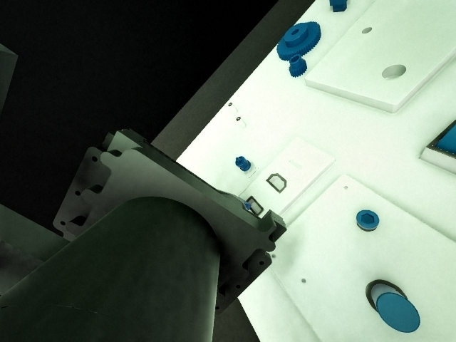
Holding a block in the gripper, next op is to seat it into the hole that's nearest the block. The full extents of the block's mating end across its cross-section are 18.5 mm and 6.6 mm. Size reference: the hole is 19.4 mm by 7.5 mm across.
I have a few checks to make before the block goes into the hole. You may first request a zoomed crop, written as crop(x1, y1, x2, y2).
crop(190, 150, 290, 250)
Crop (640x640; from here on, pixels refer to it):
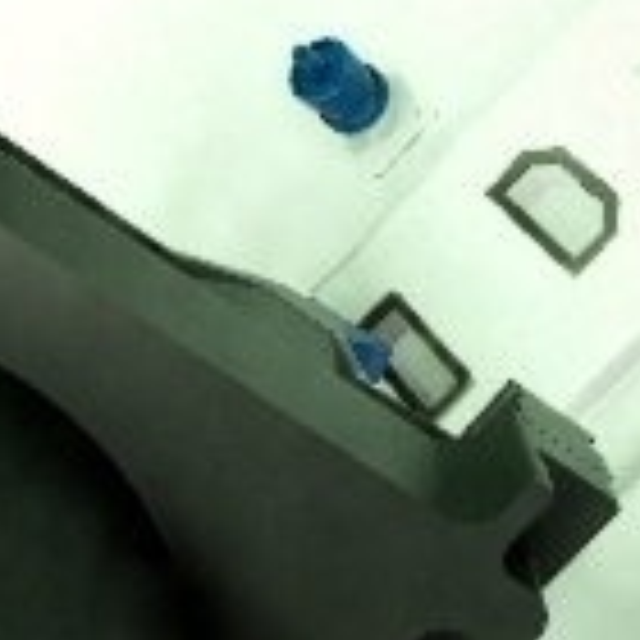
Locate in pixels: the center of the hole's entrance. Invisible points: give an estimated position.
x=410, y=357
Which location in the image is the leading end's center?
x=345, y=340
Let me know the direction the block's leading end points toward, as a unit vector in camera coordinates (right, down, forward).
[0.57, 0.17, 0.80]
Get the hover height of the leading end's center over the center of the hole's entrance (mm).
6.4
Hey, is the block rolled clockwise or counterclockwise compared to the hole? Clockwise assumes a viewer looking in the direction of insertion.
counterclockwise
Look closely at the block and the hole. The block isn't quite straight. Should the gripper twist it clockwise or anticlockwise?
clockwise
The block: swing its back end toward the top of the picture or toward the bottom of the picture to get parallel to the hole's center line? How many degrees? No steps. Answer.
12° up
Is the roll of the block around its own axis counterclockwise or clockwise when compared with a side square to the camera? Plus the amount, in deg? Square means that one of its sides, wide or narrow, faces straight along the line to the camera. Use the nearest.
27° clockwise
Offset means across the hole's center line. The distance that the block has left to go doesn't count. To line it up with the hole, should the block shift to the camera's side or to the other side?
the camera's side
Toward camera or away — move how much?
9.4 mm toward the camera.
